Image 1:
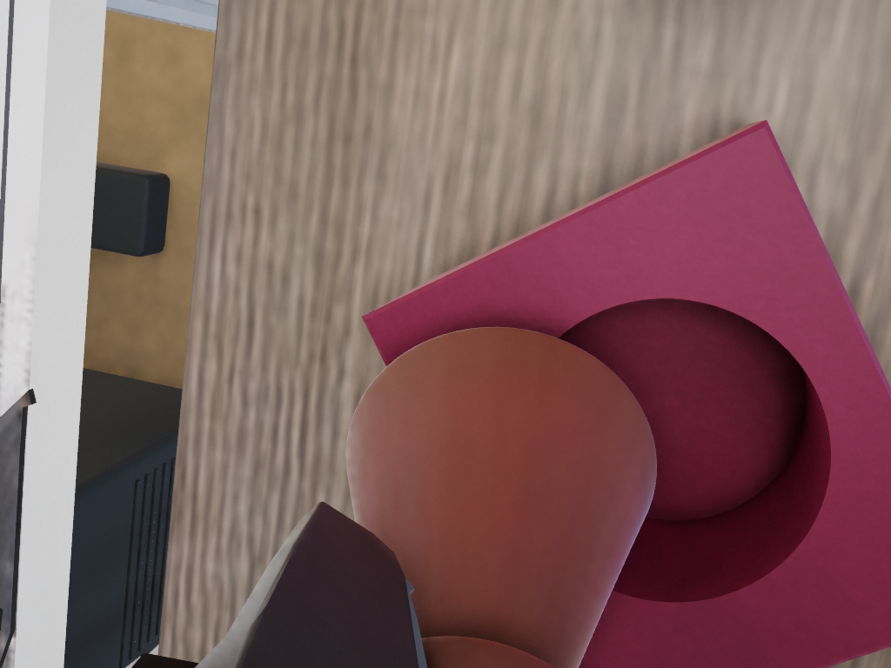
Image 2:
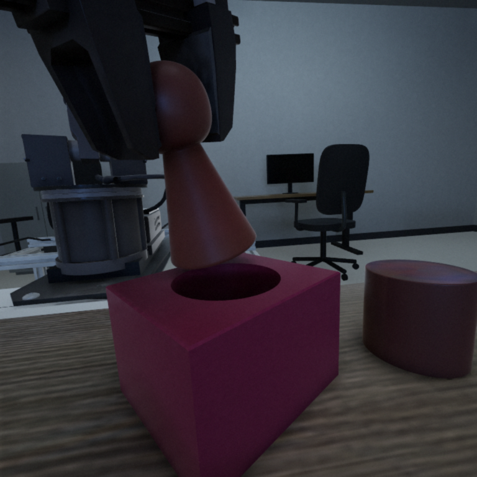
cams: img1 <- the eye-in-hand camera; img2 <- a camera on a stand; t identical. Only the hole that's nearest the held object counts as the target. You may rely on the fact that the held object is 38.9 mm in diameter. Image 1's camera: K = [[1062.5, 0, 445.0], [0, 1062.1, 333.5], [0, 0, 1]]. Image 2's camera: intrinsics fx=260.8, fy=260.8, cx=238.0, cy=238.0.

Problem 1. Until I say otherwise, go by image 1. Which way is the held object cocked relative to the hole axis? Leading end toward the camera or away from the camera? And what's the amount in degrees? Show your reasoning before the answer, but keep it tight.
Leading end at (499, 462)
30 mm back along its center line: (482, 621)
If it were straight, that would be at (446, 551)
The difference has a component of 57.6 px away from the camera
At about 9.11 px/mm, that's 57.6 / 9.11 = 6.3 mm
Its tail end leans asin(6.3 / 30) = 12° that way, so its leading end points toward the camera
Answer: toward, 12°

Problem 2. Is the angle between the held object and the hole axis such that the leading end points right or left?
left

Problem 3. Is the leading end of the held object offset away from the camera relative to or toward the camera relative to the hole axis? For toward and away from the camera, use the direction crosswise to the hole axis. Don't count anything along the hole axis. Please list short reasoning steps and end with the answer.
Image 1: leading end at (499, 462), hole at (664, 454)
Image 2: leading end at (214, 247), hole at (226, 278)
Let g be the gap along the axis, d the offset away from image 1's camera, and s the offset to the right in image 1
s ≈ -19.3 mm
In image 1 it looks 3.6 mm out along the axis: 0.29 g + 0.93 d + 0.23 s = 3.6
In image 2 it looks 13.8 mm out along the axis: 0.95 g + 0.03 d - 0.32 s = 13.8
Solving: g = 7.8 mm, d = 6.2 mm
Answer: away
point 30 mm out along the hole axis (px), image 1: (655, 538)
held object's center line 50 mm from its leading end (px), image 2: (175, 131)
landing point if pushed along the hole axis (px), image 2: (215, 264)
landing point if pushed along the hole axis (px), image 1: (510, 445)
